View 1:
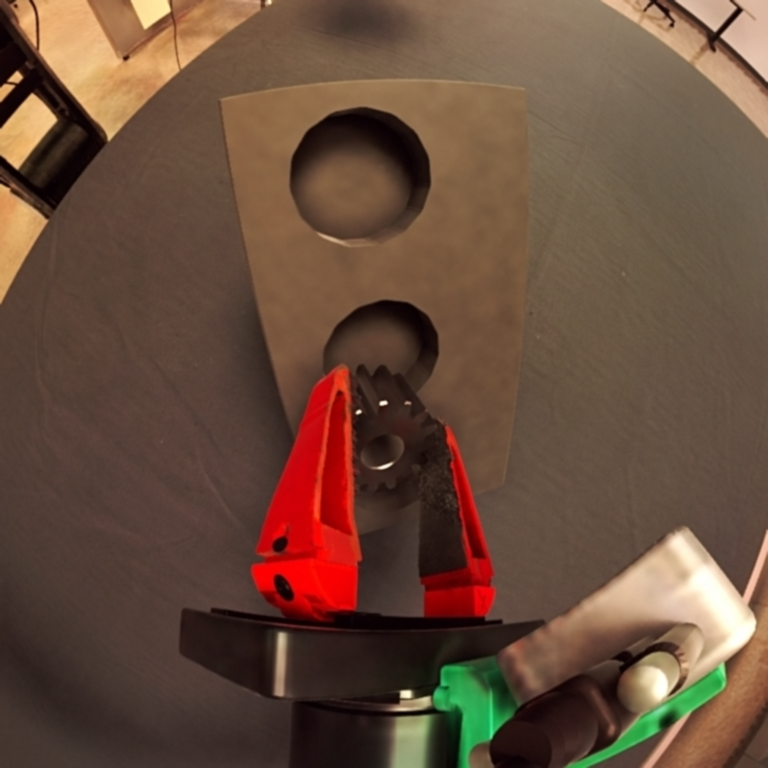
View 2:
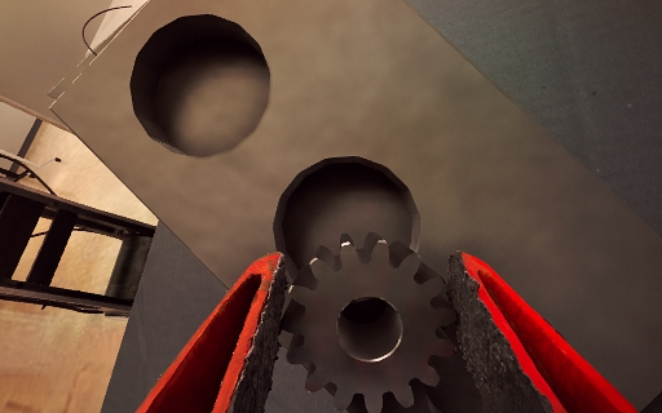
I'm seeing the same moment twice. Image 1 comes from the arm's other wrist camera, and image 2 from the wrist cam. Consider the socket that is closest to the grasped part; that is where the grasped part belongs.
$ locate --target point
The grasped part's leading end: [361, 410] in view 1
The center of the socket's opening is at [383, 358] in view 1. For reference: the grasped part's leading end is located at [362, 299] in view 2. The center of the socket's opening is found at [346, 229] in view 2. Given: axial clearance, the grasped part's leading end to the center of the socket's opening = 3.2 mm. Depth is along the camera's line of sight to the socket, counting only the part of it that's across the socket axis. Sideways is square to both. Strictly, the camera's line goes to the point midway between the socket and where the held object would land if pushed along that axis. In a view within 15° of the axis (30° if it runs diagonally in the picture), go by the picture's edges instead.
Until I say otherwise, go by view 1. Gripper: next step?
Tilt the grasped part's back end 2° closer to the camera, pivoting on its leading end. Move the grasped part 0.0171 m right and 0.0137 m closer to the camera. Then slide it straight in.
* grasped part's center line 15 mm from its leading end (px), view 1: [373, 433]
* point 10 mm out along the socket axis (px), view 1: [391, 371]
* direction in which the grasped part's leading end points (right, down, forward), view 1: [-0.33, -0.52, 0.79]
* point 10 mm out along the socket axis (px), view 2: [345, 231]
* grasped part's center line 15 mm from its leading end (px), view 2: [366, 315]
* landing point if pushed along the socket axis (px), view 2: [362, 296]
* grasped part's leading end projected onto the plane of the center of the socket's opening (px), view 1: [359, 405]

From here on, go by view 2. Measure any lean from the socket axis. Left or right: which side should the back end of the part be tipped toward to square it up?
Left

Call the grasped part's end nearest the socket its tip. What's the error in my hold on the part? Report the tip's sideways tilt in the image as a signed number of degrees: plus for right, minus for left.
-2°
